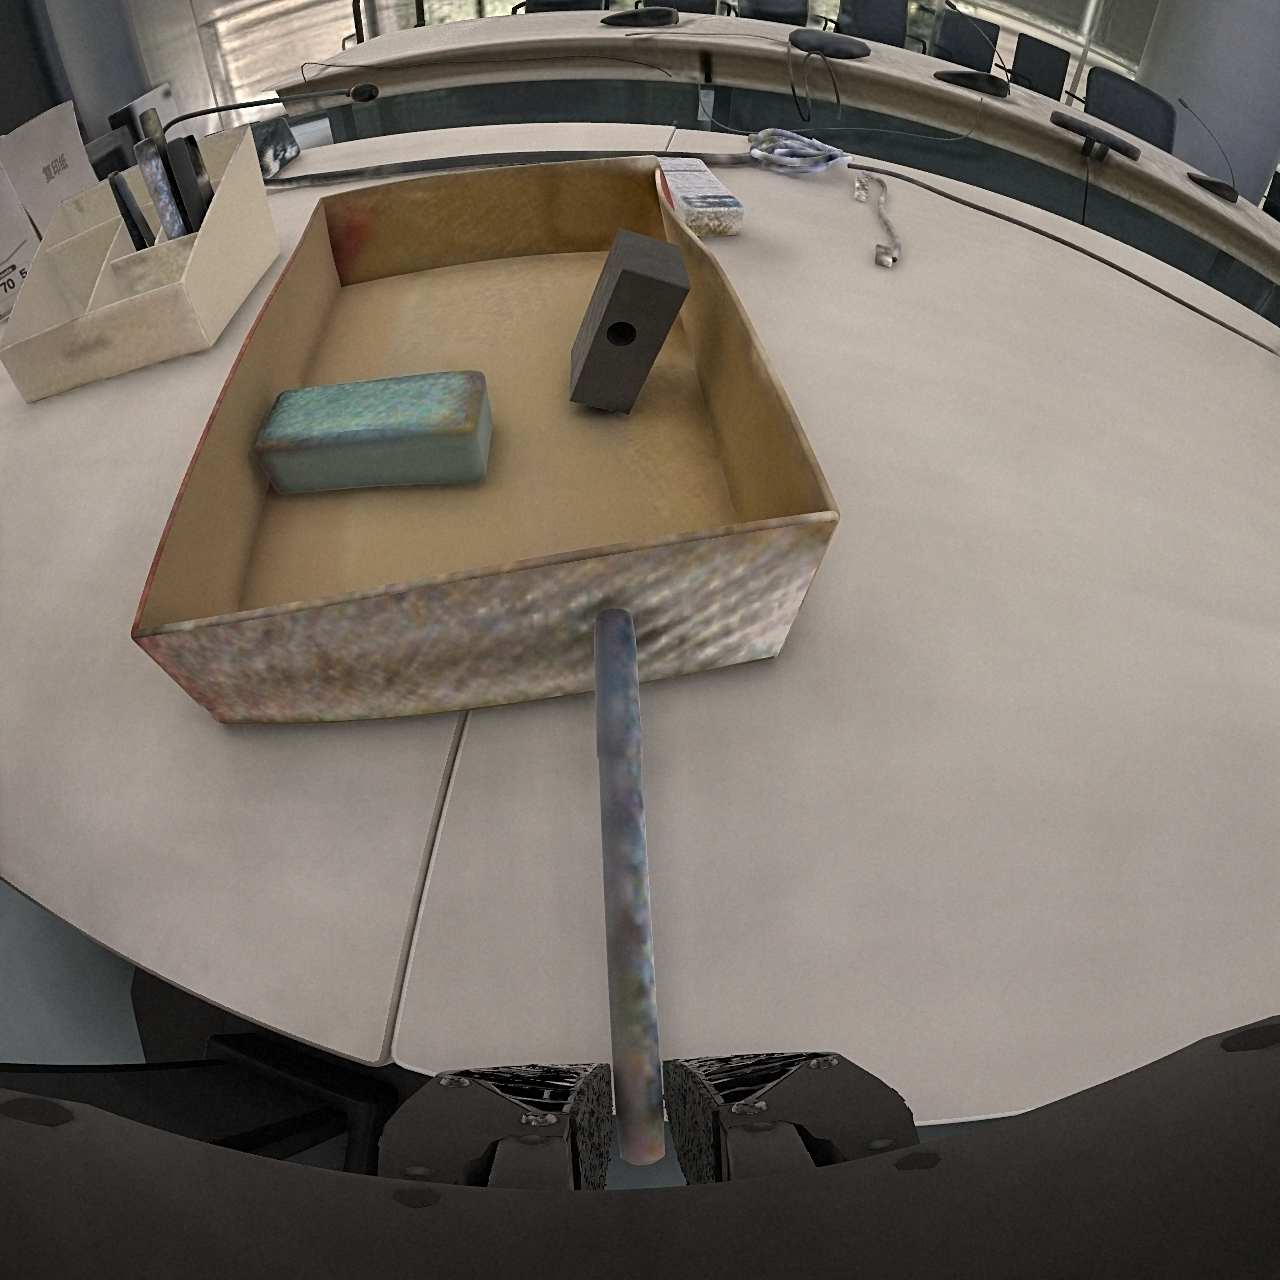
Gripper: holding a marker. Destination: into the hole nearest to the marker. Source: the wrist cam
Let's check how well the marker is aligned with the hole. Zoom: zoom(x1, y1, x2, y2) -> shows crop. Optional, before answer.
zoom(350, 270, 920, 840)
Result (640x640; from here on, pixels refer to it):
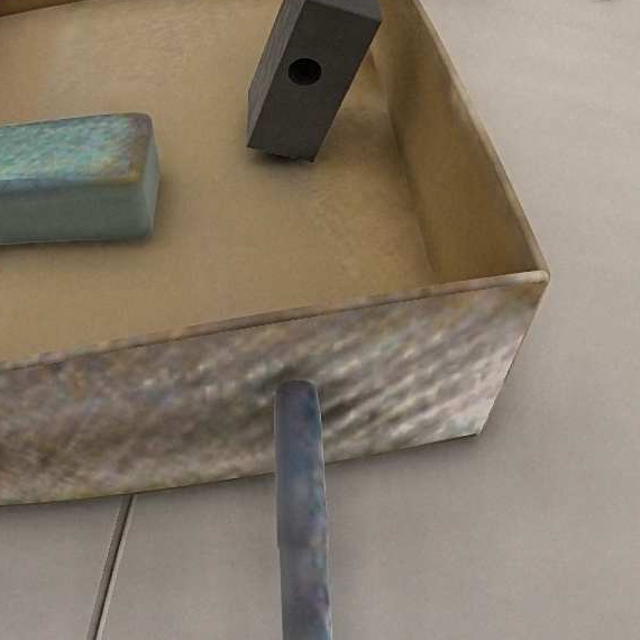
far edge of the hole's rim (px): (305, 85)

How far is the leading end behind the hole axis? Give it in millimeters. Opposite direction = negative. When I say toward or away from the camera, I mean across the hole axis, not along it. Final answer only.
4

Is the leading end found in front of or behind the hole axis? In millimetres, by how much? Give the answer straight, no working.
behind, 4 mm
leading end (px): (296, 388)

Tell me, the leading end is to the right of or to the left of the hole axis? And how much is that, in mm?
left, 8 mm

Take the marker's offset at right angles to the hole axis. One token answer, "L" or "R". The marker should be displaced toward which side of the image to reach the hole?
R
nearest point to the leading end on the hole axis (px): (325, 377)
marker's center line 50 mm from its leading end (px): (304, 573)
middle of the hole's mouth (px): (304, 71)
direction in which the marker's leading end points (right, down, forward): [-0.06, -0.86, 0.51]
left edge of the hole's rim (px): (287, 72)
